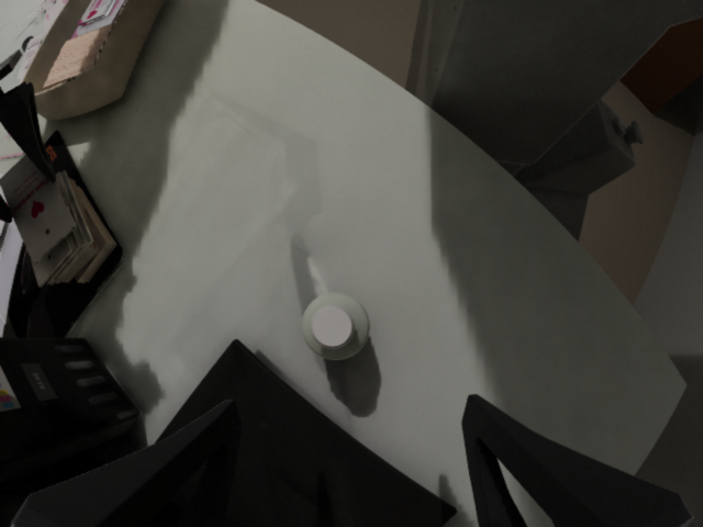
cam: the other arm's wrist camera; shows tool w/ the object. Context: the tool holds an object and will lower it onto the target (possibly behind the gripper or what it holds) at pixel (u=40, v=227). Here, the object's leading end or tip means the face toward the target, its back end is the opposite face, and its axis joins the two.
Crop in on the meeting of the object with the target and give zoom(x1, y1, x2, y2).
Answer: zoom(0, 150, 240, 390)
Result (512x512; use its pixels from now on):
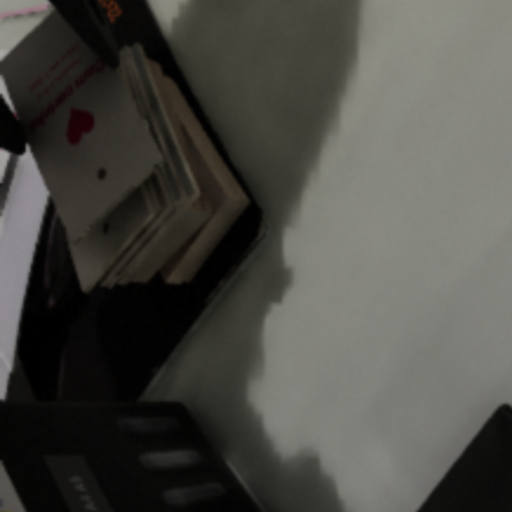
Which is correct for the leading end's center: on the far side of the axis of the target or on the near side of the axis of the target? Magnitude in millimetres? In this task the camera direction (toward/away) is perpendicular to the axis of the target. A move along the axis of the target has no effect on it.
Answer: Near side, 7.8 mm
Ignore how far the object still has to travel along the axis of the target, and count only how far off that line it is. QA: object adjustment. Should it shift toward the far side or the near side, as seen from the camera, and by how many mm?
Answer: Far side, 7.8 mm
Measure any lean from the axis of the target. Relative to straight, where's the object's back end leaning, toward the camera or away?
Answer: It's leaning toward the camera.
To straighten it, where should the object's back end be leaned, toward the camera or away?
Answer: It should be leaned away from the camera.
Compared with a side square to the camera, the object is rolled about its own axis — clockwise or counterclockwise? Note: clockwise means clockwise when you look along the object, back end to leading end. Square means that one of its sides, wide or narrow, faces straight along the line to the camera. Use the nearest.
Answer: Clockwise
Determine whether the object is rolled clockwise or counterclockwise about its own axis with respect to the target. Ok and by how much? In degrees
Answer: Counterclockwise, 3°
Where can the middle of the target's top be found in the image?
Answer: (87, 165)
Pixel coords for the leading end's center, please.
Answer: (74, 110)
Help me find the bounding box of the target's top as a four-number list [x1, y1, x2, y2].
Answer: [38, 49, 151, 293]
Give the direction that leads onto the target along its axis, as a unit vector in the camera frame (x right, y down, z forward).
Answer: [0.01, 0.16, 0.99]
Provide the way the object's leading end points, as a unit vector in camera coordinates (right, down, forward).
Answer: [-0.31, 0.12, 0.94]
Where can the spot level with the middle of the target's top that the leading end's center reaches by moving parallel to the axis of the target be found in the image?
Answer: (111, 126)
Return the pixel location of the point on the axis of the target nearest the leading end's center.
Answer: (50, 152)
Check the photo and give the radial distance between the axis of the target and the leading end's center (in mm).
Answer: 19.4 mm
